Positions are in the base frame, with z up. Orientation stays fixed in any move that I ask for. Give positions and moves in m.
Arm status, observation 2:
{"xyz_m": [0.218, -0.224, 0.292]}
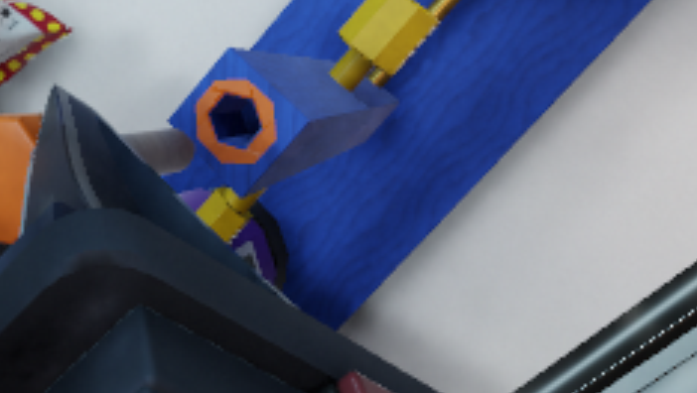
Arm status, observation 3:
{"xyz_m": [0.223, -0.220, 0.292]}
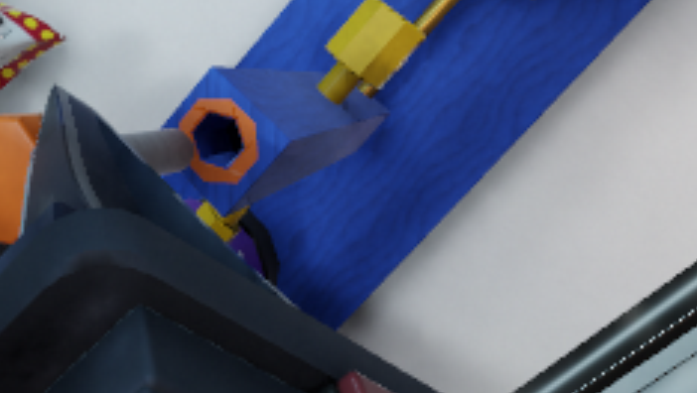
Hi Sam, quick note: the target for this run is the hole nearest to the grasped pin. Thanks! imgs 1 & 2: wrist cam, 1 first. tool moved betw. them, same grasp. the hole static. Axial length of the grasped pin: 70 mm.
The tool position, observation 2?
[0.218, -0.224, 0.292]
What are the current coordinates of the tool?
[0.223, -0.220, 0.292]
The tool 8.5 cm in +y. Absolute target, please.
[0.223, -0.135, 0.292]
